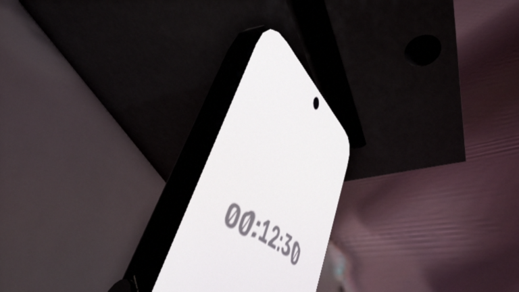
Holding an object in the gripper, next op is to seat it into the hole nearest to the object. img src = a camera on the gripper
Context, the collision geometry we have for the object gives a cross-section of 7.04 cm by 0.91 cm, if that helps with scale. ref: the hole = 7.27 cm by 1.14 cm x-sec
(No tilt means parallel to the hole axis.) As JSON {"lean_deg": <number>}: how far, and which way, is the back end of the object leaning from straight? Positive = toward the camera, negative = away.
{"lean_deg": -23.1}
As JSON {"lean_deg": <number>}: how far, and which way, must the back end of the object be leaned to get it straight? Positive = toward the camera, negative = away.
{"lean_deg": 23.1}
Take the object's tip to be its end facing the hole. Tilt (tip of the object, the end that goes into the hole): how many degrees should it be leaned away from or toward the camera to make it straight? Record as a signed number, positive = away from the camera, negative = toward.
23.1°
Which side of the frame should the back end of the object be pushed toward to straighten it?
Right
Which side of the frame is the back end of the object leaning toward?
Left
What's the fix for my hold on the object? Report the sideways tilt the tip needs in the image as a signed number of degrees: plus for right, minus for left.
-12.4°
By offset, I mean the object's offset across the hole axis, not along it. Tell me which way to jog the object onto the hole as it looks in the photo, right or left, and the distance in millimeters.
Right, 7 millimeters
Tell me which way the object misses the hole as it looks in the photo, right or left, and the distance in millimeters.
Left, 7 millimeters
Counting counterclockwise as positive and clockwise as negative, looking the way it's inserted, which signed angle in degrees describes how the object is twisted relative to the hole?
3.7°
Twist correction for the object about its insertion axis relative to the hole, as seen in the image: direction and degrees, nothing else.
clockwise 3.7°
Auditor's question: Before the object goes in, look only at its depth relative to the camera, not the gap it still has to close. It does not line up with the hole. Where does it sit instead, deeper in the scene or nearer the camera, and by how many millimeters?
Nearer the camera, 2 mm
